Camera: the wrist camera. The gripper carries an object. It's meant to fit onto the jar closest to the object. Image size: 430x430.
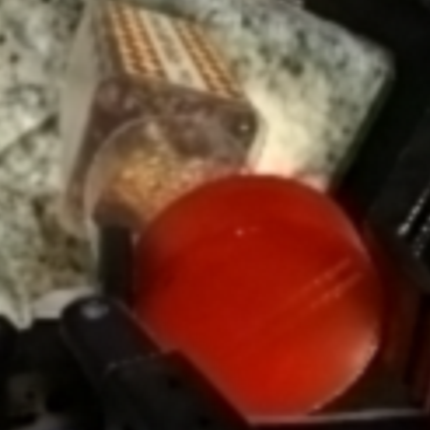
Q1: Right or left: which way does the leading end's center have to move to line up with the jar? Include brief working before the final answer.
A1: Leading end at (245, 282), jar at (179, 230)
Gap along the axis ≈ 36.9 mm
Pushed straight on, it lands at (214, 205)
Its miss has a component of 41.2 px right
Scale that way ≈ 3.58 px/mm
Offset = 41.2 / 3.58 = 11.5 mm
So: Left
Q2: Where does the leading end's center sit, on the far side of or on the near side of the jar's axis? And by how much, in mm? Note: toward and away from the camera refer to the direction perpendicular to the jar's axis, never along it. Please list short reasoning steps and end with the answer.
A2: Leading end at (245, 282), jar at (179, 230)
Gap along the axis ≈ 36.9 mm
Pushed straight on, it lands at (214, 205)
Its miss has a component of 12.2 px to the near side
Scale that way ≈ 3.01 px/mm
Offset = 12.2 / 3.01 = 4.1 mm
So: 4.1 mm to the near side
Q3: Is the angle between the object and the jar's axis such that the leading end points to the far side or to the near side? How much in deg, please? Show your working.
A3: If it were straight, the object would be seen about 39° from end-on
It's seen about 34° from end-on
Its tail end leans 39 - 34 = 5° to the near side, so its leading end points to the far side
So: 5 deg to the far side
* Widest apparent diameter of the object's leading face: 240 px
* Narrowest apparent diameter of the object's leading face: 198 px
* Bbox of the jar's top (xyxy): [89, 148, 267, 302]
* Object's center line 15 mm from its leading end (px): (256, 319)
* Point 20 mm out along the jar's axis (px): (191, 271)
